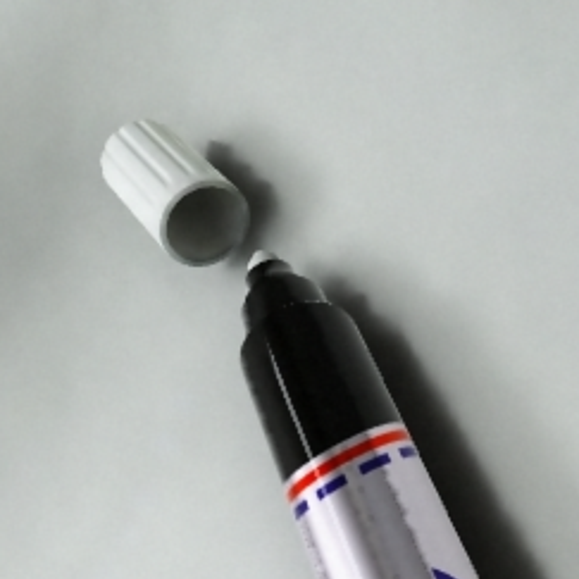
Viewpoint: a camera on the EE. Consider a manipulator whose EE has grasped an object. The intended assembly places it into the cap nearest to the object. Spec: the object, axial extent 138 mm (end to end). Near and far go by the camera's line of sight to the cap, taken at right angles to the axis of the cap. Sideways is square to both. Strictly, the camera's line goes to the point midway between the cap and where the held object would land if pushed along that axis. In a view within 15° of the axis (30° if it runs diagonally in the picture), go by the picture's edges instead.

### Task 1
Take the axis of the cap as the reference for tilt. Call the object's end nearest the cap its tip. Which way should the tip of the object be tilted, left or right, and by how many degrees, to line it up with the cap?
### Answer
Left, 13 degrees
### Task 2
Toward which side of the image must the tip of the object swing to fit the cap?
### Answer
Left
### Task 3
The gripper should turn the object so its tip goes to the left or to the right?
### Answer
So the tip goes to the left.
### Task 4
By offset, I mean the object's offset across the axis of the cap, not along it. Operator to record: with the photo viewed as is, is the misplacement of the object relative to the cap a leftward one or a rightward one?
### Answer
Rightward
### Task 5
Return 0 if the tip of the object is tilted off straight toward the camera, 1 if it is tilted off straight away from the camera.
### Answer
0
